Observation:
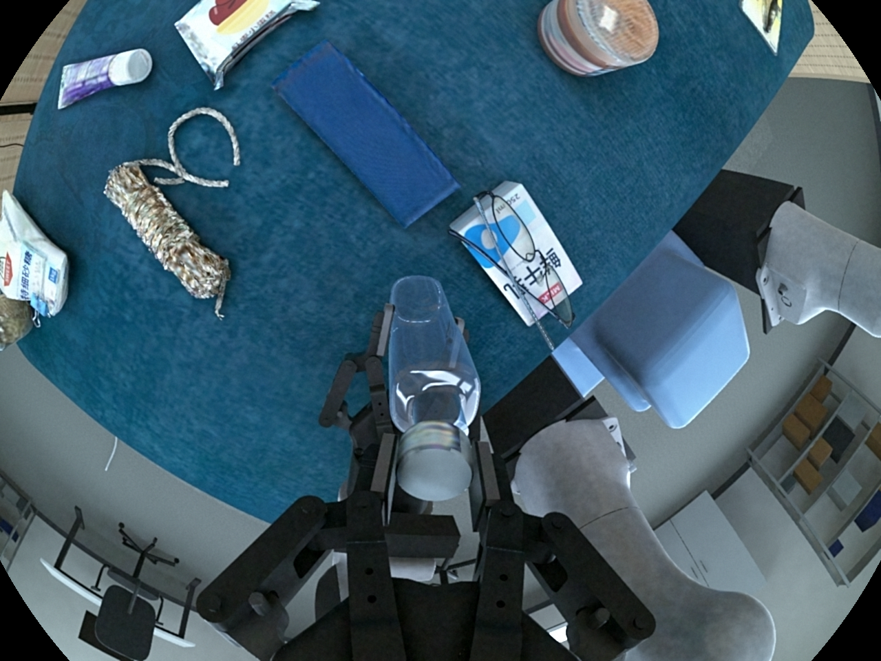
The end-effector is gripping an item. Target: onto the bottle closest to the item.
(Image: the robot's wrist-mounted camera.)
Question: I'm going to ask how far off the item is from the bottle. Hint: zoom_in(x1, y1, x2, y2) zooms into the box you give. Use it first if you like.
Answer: zoom_in(340, 360, 480, 500)
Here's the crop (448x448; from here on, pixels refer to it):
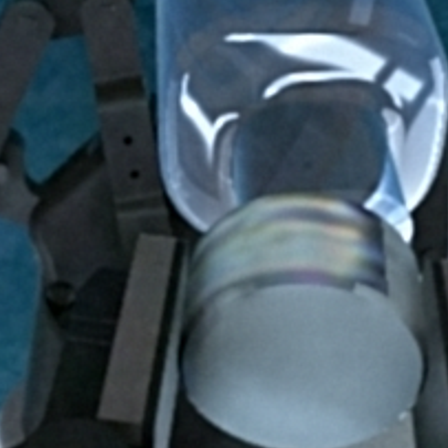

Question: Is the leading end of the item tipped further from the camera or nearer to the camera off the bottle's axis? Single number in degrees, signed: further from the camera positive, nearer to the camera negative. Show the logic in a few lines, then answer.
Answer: If it were straight, the item would be seen about 48° from end-on
It's seen about 42° from end-on
Its tail end leans 48 - 42 = 6° nearer to the camera, so its leading end points further from the camera
Answer: 6

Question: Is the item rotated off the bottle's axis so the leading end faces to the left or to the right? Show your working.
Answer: Leading end at (303,286)
10 mm back along its center line: (303,333)
If it were straight, that would be at (311,337)
The difference has a component of 7.4 px to the left
At about 7.25 px/mm, that's 7.4 / 7.25 = 1.0 mm
Its tail end leans asin(1.0 / 10) = 6° that way, so its leading end points to the right
Answer: right
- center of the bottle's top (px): (327,255)
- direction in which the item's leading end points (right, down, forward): [-0.01, -0.37, 0.93]
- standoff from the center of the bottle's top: 5.6 mm
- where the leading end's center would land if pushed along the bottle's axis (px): (299,258)
